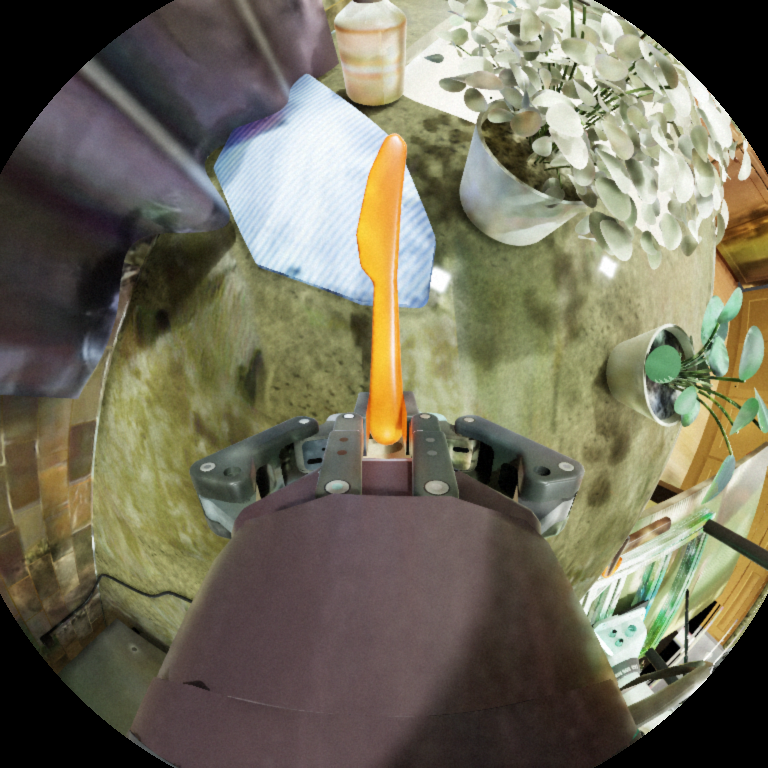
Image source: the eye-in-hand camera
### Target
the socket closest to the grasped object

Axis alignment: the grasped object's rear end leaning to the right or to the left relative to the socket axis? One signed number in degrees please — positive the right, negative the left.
+5
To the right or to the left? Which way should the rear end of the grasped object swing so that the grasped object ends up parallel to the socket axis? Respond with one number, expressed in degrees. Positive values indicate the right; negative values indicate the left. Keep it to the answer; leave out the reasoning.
-5
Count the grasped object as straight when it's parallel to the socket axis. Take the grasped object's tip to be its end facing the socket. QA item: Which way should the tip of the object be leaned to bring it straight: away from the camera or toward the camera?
The tip should be leaned 2° toward the camera.
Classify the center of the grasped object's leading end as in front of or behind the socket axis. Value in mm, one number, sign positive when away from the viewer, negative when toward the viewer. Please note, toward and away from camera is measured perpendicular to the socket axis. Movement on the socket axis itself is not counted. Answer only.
+1.1
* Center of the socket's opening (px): [384, 447]
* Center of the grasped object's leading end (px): [387, 444]
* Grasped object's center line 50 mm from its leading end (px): [384, 366]
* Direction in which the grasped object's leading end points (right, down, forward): [0.03, 0.92, 0.40]
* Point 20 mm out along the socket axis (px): [380, 419]
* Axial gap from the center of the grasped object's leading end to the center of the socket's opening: 1.9 mm
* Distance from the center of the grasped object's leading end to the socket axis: 2.1 mm
